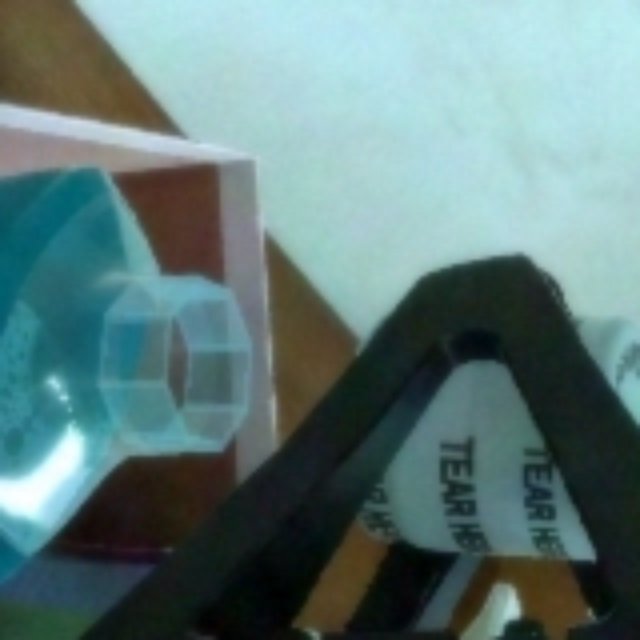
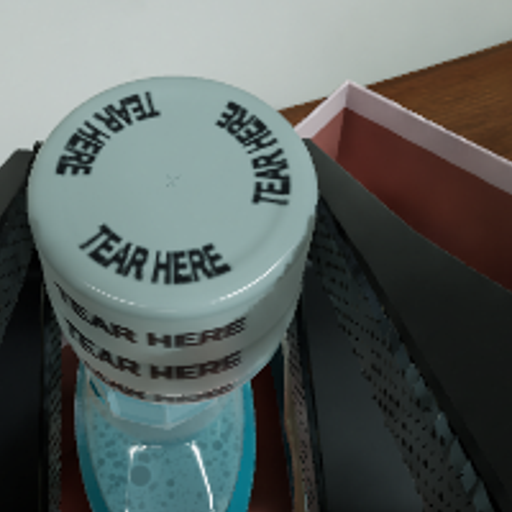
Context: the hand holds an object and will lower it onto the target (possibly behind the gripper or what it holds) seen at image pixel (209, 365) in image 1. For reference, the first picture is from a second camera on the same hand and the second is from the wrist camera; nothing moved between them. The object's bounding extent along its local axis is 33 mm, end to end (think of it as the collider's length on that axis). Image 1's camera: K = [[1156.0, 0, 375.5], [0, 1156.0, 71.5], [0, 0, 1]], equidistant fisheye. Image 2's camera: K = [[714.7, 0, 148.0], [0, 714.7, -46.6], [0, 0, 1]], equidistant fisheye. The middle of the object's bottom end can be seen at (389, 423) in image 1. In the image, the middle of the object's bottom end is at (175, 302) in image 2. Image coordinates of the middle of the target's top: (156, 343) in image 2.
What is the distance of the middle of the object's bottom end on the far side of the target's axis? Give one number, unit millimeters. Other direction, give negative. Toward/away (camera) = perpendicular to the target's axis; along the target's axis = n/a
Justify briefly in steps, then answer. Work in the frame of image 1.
Image 1: leading end at (389, 423), target at (209, 365)
Image 2: leading end at (175, 302), target at (156, 343)
Let g be the gap along the axis, d the offset away from image 1's camera, and s the offset downward in image 1
s ≈ 8.4 mm
In image 1 it looks 23.8 mm out along the axis: 0.86 g + 0.51 d - 0.01 s = 23.8
In image 2 it looks 3.5 mm across the axis (right is positive): 0.85 d + 0.53 s = 3.5
Solving: g = 28.4 mm, d = -1.1 mm
=> -1.1
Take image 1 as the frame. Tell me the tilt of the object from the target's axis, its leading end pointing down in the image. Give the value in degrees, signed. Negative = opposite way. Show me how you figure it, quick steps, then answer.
Leading end at (389, 423)
20 mm back along its center line: (532, 433)
If it were straight, that would be at (534, 419)
The difference has a component of 14.3 px down in the image
At about 7.71 px/mm, that's 14.3 / 7.71 = 1.9 mm
Its rear end leans asin(1.9 / 20) = 5° that way, so its leading end points up in the image
=> -5
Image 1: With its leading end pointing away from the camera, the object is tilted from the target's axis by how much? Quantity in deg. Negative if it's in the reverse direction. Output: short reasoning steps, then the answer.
If it were straight, the object would be seen about 68° from end-on
It's seen about 66° from end-on
Its rear end leans 68 - 66 = 2° towards the camera, so its leading end points away from the camera
=> 2
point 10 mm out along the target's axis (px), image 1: (270, 364)
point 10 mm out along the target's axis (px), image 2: (152, 318)
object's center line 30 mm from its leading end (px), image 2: (172, 191)
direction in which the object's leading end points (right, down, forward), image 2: [0.04, 0.78, 0.62]
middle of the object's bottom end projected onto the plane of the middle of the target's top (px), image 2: (181, 379)
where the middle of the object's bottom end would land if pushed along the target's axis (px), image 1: (206, 422)
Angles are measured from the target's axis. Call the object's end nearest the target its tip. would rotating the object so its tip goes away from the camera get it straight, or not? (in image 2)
no
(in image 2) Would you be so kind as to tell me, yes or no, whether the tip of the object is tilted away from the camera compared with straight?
Yes
